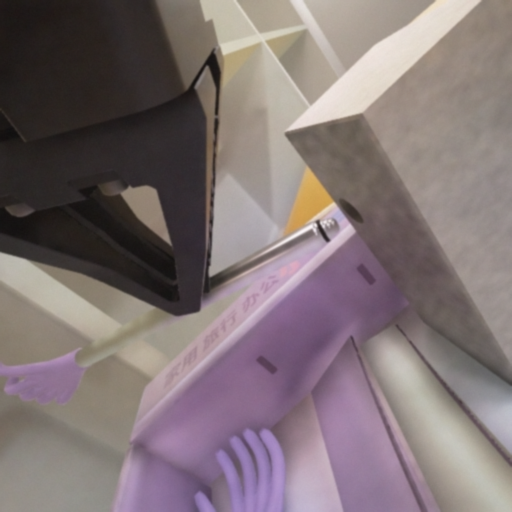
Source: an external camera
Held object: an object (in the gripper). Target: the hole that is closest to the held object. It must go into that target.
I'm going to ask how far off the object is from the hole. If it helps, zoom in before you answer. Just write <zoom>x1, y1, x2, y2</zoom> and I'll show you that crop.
<zoom>230, 180, 380, 330</zoom>
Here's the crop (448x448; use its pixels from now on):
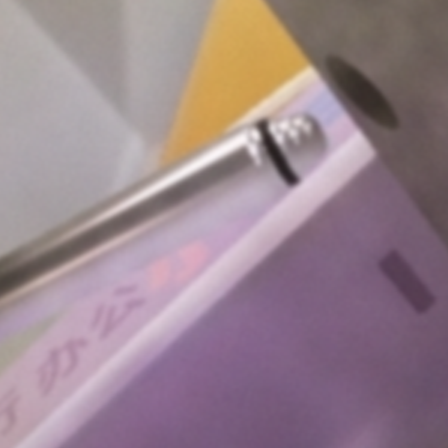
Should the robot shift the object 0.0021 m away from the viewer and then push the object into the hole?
Not yet. That move goes the wrong way. Tilt the object's tail end 15° toward the bottom of the picture and 15° toward the viewer, pivoting on its leading end. Shift the object 0.0021 m toward the viewer. Then guide it straight in.
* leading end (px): [321, 128]
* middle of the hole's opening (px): [361, 93]
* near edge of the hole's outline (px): [372, 82]
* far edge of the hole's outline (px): [351, 101]
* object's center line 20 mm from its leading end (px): [167, 211]
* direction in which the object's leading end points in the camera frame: [0.82, -0.45, -0.35]
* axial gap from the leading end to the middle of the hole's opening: 0.0053 m
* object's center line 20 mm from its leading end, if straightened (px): [187, 250]
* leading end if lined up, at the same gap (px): [324, 126]
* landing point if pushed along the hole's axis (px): [357, 96]
